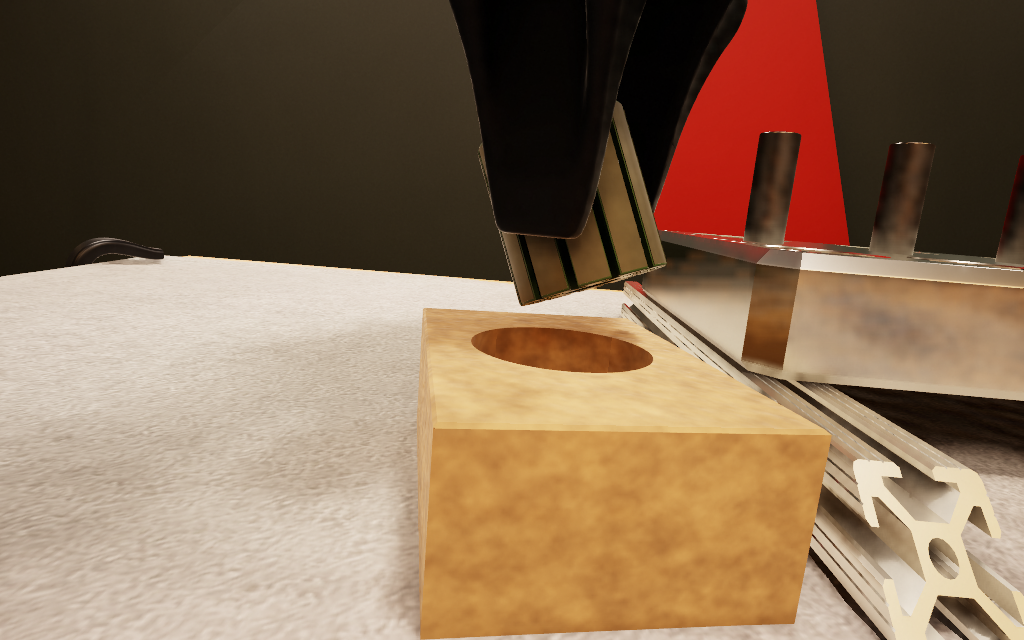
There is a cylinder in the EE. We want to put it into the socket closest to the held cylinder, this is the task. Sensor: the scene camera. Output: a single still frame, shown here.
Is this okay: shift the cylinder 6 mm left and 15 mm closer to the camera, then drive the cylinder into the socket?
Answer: Not yet. Tilt the cylinder's top 21.5° right and 9.3° closer to the camera, pivoting on its leading end. Then make that move, and push it straight in.
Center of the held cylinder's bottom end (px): [592, 286]
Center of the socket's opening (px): [561, 346]
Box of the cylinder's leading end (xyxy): [520, 264, 667, 306]
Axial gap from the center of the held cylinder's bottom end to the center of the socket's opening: 14 mm
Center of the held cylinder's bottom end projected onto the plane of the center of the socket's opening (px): [586, 337]
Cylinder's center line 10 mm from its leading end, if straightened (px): [596, 248]
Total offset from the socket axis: 16 mm
